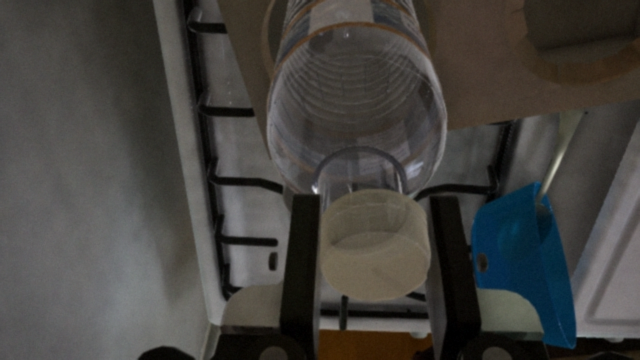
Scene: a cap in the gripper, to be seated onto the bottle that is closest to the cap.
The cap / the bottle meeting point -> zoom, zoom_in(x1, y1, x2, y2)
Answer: zoom_in(270, 130, 440, 300)
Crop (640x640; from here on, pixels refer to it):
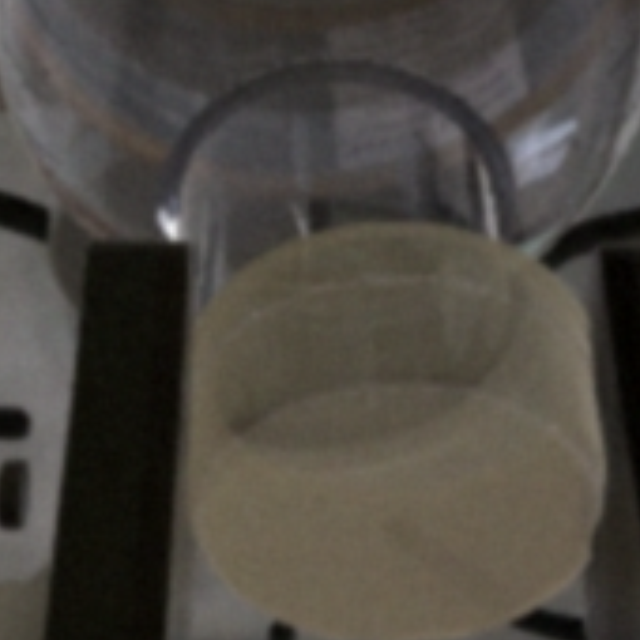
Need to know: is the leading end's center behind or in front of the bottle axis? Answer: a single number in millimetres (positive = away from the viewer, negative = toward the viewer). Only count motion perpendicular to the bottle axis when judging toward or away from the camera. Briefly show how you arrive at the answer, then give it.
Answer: Leading end at (389, 371), bottle at (339, 302)
Gap along the axis ≈ 13.4 mm
Pushed straight on, it lands at (379, 251)
Its miss has a component of 48.6 px toward the viewer
Scale that way ≈ 10.66 px/mm
Offset = 48.6 / 10.66 = 4.6 mm
Final answer: -4.6
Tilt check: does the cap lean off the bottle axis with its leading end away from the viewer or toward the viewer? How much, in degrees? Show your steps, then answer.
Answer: If it were straight, the cap would be seen about 41° from end-on
It's seen about 46° from end-on
Its tail end leans 46 - 41 = 5° away from the viewer, so its leading end points toward the viewer
Final answer: toward, 5°
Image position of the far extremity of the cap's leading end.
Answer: (397, 504)
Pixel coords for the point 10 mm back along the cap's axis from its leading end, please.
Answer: (396, 485)
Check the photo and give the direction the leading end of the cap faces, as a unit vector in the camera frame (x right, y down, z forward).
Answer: [0.03, -0.66, 0.75]
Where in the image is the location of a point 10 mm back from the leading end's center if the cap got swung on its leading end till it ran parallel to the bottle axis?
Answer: (398, 474)
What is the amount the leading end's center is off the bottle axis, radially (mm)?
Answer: 5.6 mm
